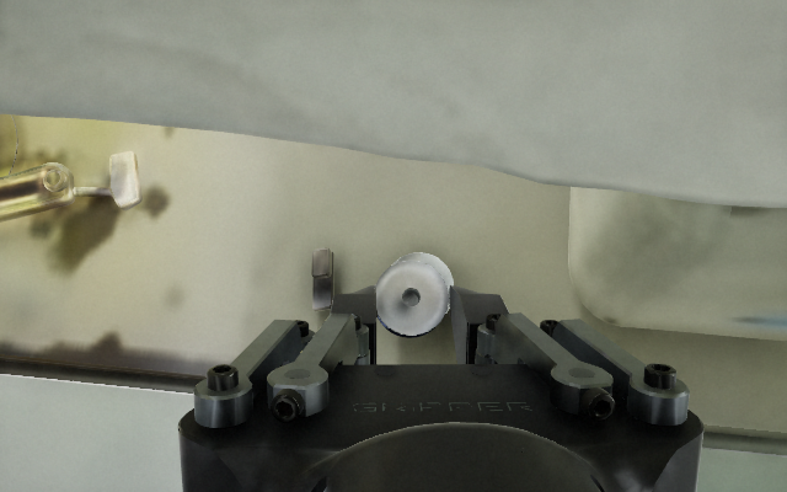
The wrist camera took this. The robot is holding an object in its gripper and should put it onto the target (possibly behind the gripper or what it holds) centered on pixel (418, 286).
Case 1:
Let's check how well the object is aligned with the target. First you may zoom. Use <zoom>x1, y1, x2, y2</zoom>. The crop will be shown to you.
<zoom>320, 210, 500, 390</zoom>
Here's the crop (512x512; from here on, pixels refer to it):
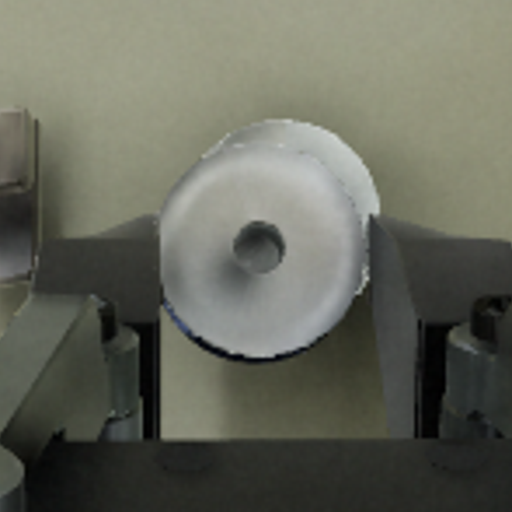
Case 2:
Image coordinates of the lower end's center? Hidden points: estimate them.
(255,260)
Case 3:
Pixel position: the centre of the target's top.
(279,217)
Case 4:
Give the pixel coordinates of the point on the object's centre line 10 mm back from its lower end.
(259,248)
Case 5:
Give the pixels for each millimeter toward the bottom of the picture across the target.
7.7
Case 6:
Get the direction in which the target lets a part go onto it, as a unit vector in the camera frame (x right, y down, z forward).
[0.08, 0.25, 0.96]
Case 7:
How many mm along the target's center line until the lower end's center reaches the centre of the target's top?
Can't tell exactly when looking along the axis: probably 0 to 14 mm. A side view would settle it.
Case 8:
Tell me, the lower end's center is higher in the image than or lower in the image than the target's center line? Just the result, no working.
Lower
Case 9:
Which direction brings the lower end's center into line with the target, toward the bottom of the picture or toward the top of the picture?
Up
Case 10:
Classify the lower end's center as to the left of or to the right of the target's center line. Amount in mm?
3 mm left
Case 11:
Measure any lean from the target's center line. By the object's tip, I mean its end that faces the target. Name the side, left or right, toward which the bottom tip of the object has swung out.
left
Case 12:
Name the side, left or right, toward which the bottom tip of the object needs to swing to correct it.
right
